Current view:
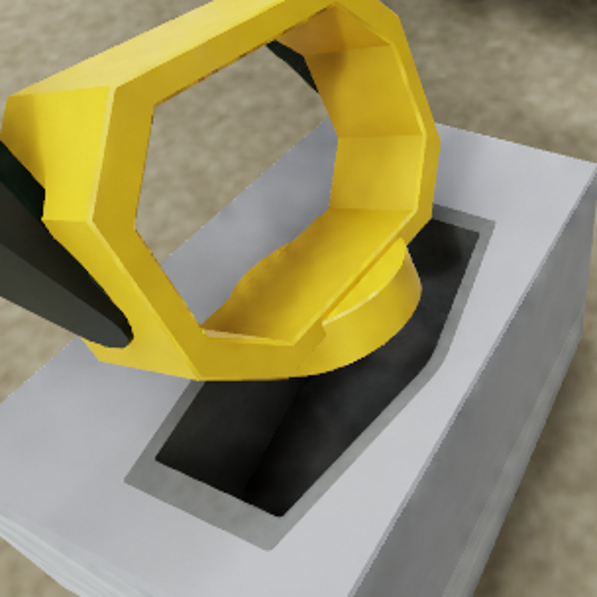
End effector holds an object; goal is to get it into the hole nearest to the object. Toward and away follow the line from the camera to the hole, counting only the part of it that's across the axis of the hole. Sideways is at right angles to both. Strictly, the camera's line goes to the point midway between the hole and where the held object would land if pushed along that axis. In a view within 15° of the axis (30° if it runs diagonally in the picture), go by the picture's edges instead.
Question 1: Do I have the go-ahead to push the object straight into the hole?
Not yet. Tilt the object's tail end 9° to the right and 15° toward the viewer, pivoting on its leading end. Then slide it straight in.
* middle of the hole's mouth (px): [341, 329]
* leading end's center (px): [336, 313]
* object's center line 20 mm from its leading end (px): [271, 185]
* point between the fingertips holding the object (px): [294, 214]
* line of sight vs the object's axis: 58°
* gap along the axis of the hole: 0.0036 m
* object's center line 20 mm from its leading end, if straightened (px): [304, 198]
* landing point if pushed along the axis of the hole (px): [341, 331]
